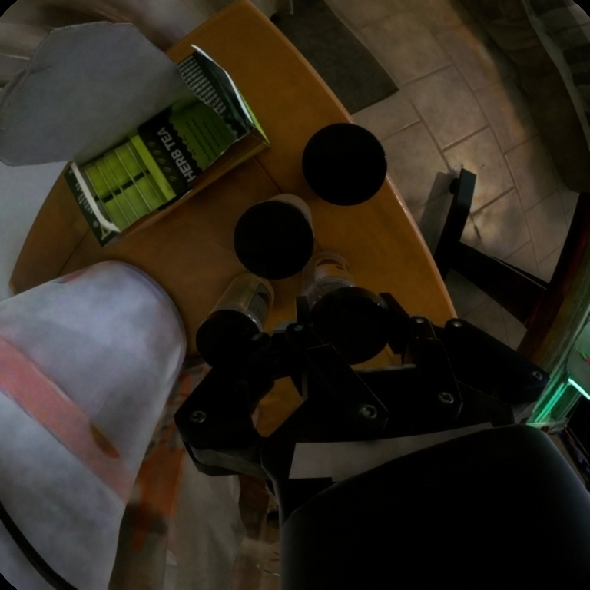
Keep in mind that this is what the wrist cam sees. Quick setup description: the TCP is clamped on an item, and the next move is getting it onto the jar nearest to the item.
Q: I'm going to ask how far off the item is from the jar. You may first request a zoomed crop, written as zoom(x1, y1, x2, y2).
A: zoom(280, 260, 420, 400)
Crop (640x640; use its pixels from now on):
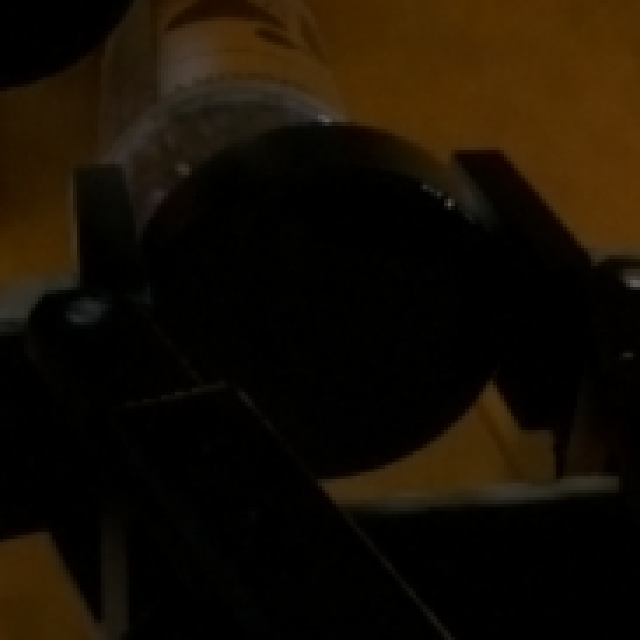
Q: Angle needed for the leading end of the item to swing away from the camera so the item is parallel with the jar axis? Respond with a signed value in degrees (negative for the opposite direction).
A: 4
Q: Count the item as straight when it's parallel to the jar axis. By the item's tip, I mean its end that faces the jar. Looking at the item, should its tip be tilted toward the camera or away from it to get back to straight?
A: away
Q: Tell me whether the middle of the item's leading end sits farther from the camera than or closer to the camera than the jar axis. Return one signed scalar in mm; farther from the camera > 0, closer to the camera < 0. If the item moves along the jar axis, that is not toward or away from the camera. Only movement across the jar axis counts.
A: -5
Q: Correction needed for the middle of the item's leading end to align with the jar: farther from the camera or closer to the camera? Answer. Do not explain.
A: farther
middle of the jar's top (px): (239, 237)
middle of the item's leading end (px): (312, 285)
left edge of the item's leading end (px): (134, 320)
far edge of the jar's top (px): (264, 362)
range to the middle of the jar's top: 18.3 cm
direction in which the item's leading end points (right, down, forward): [0.03, -0.46, 0.89]
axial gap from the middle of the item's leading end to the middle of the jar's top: 26 mm
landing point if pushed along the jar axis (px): (291, 196)
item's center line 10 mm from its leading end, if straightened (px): (322, 327)
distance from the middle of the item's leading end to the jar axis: 10 mm
